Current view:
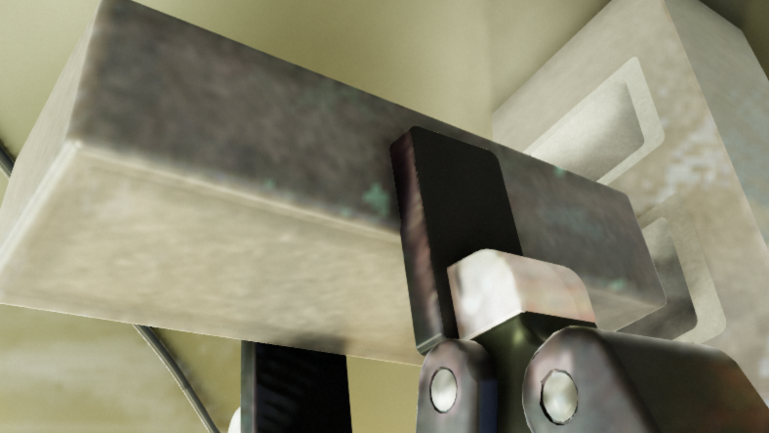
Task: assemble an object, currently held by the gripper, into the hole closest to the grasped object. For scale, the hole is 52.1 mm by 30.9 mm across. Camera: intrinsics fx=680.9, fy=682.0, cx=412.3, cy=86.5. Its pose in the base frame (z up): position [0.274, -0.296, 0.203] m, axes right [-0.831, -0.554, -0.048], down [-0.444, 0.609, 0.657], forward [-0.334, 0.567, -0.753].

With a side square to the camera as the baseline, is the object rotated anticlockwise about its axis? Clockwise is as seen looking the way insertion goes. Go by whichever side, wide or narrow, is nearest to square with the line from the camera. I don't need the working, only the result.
yes

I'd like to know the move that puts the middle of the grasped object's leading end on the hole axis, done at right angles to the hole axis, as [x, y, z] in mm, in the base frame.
[0.0, 1.4, 1.6]

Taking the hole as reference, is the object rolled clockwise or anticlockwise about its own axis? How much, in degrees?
1° clockwise

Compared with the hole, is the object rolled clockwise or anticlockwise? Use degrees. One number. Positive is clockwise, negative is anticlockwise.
1

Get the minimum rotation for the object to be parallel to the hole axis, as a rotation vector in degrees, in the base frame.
[0, 12, 3]

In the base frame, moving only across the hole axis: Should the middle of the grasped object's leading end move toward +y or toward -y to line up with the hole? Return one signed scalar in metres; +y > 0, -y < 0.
0.0014

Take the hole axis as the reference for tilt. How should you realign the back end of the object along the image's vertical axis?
Tilt it up

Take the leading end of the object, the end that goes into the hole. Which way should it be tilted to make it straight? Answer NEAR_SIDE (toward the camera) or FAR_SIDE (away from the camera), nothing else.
NEAR_SIDE

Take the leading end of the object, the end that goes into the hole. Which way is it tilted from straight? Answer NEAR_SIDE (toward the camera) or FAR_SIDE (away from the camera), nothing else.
FAR_SIDE

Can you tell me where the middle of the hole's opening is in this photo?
(602, 313)

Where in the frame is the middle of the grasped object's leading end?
(570, 289)

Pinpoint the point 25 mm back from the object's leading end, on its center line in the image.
(498, 270)

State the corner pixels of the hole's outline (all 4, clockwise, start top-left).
(531, 303), (666, 213), (699, 326), (541, 409)

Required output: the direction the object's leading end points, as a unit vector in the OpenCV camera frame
[0.79, 0.33, 0.52]

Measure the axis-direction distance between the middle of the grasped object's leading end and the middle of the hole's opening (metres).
0.0117

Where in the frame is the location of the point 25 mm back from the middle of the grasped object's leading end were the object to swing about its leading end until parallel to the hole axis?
(491, 253)

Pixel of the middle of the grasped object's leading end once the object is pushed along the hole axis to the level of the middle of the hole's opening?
(605, 305)
